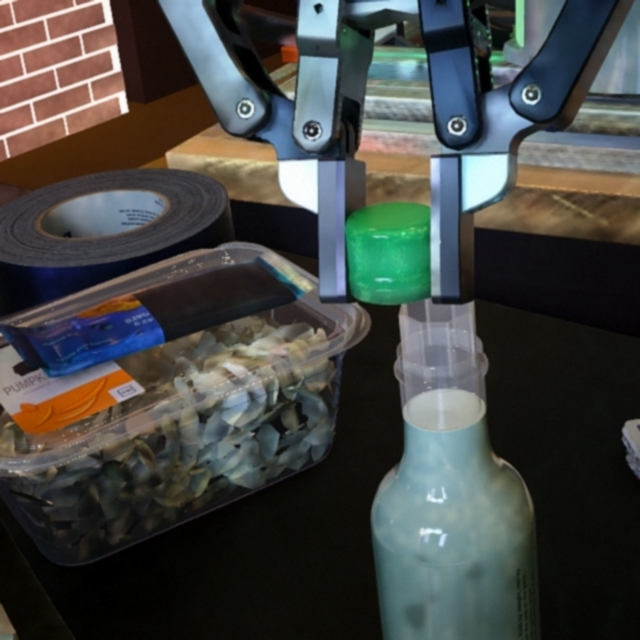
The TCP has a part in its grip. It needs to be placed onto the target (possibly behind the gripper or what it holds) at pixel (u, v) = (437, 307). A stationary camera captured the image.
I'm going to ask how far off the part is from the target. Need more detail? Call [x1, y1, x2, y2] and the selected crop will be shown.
[280, 170, 520, 410]
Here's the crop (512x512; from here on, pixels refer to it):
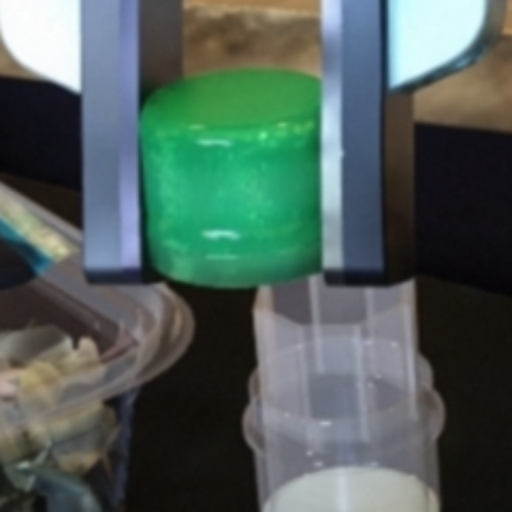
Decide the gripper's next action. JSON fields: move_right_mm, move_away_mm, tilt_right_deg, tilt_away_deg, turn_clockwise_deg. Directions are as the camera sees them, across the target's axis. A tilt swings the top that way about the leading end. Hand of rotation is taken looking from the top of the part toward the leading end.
{"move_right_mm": 10.1, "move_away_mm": 1.5, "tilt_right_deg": -1, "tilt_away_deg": -4, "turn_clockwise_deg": 0}
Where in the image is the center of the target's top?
(335, 293)
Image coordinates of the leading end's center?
(249, 249)
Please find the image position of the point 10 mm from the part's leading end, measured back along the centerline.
(244, 173)
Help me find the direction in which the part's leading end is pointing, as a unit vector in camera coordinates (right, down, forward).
[0.09, 0.92, 0.39]
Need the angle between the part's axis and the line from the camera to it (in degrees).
68
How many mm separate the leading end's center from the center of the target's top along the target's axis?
7.7 mm
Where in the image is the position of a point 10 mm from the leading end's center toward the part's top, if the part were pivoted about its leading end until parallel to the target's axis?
(242, 175)
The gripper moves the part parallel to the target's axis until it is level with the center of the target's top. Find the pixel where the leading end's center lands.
(254, 305)
